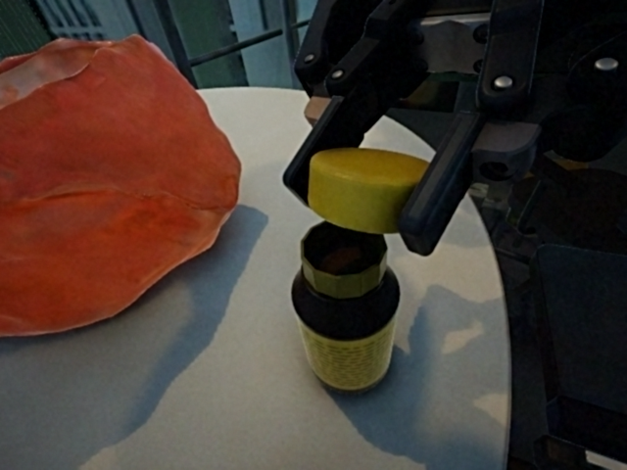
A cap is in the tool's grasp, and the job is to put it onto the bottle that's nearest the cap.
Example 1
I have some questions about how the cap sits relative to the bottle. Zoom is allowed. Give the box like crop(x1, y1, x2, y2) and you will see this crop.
crop(260, 120, 480, 340)
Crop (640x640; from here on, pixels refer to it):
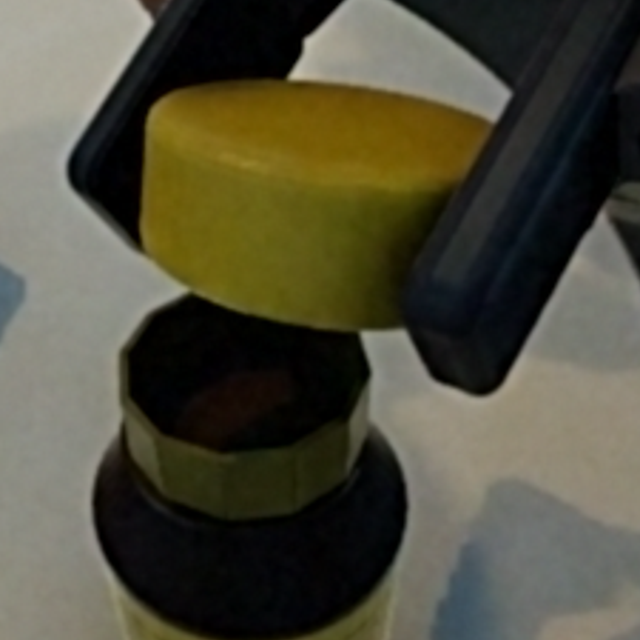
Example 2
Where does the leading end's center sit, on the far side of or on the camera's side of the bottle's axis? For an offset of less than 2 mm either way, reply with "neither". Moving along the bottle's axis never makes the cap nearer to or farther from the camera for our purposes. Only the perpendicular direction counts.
camera's side
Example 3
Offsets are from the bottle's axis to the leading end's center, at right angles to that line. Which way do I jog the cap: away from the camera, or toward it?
away
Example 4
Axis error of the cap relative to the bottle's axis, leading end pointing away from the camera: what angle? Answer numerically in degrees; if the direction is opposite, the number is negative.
-16
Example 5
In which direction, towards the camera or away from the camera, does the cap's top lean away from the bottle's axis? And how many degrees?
away, 16 deg
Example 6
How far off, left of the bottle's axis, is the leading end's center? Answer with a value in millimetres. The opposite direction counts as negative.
-10
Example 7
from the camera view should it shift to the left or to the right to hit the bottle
to the left
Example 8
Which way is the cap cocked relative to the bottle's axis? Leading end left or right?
left
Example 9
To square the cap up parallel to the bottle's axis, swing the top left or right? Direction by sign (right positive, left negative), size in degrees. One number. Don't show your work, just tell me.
-8
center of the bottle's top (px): (240, 361)
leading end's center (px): (313, 254)
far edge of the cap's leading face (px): (300, 196)
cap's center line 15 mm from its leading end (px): (332, 130)
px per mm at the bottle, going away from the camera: 5.0
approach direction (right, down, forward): [0.11, 0.72, 0.68]
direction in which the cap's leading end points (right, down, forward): [-0.06, 0.88, 0.48]
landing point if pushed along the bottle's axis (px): (310, 378)
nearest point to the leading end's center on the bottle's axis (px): (233, 239)
